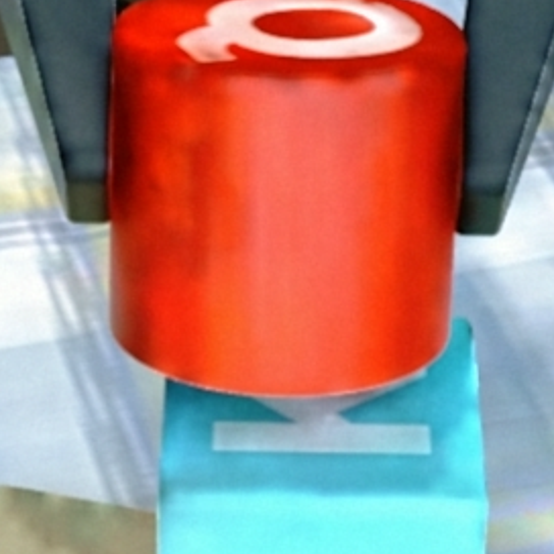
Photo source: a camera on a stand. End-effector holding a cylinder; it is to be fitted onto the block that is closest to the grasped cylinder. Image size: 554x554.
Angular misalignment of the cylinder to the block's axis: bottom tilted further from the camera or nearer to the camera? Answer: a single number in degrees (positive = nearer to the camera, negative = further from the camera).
13

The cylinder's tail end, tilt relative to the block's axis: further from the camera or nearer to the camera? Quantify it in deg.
further, 13°
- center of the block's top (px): (321, 402)
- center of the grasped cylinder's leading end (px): (278, 331)
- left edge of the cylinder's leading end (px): (108, 325)
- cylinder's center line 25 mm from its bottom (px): (287, 63)
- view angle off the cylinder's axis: 68°
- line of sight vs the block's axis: 53°
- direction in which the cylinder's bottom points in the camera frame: [-0.02, 0.93, 0.38]
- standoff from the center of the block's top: 8.0 mm
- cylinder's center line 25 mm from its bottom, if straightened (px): (282, 90)
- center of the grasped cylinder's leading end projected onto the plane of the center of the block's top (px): (277, 403)
